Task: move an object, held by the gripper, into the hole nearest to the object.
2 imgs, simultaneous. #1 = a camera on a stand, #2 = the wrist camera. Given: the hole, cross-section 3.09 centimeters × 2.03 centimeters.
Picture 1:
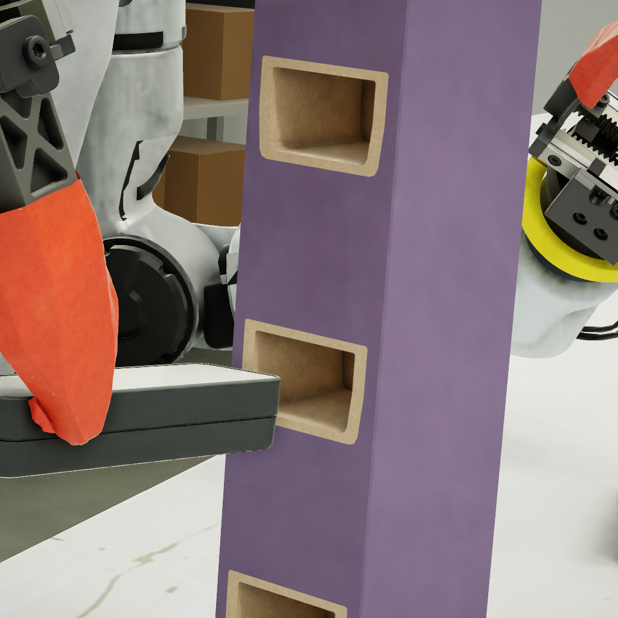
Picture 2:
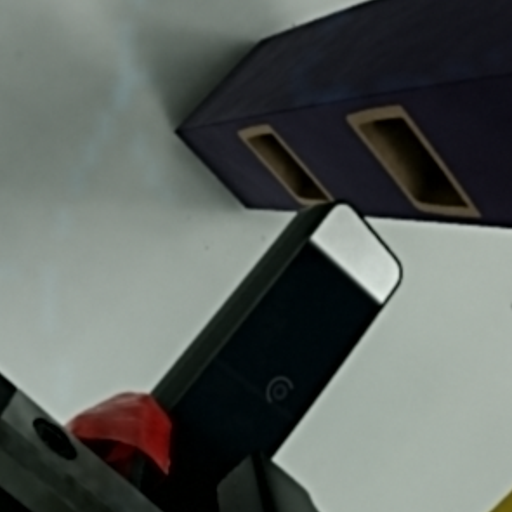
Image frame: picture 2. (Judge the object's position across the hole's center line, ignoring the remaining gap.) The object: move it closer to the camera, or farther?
Closer
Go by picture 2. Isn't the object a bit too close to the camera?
No
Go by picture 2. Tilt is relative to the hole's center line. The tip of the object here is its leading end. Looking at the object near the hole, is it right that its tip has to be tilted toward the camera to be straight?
Yes
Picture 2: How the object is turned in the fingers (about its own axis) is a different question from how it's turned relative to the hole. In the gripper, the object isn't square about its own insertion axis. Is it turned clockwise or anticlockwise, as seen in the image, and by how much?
clockwise, 10°
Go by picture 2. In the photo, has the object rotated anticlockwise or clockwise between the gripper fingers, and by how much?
It has rotated 10° clockwise between the fingers.
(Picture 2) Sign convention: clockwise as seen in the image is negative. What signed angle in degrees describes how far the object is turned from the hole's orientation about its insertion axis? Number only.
4
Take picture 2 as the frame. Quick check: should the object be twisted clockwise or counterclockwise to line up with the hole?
clockwise
